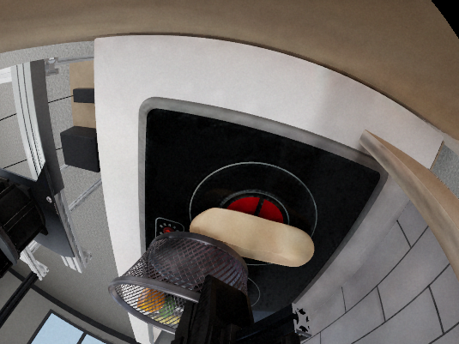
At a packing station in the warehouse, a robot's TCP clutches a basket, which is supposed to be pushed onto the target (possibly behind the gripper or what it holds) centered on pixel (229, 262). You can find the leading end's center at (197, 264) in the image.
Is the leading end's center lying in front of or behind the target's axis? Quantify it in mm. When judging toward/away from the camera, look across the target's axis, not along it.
24.9 mm in front

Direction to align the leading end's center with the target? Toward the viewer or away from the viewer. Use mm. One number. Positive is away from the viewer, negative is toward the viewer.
24.9

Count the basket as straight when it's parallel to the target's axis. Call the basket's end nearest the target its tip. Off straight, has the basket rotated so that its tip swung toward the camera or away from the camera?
Toward the camera

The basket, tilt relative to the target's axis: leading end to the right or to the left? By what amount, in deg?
0°

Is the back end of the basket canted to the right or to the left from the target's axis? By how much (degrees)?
0°

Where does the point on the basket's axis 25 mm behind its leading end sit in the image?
(188, 291)

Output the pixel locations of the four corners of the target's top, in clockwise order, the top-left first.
(144, 106), (384, 174), (264, 329), (148, 295)

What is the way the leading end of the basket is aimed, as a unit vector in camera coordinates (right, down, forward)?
[0.32, -0.67, 0.67]

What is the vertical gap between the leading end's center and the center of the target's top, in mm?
32.0

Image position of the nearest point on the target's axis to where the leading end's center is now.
(223, 288)

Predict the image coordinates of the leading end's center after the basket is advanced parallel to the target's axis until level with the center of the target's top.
(206, 238)
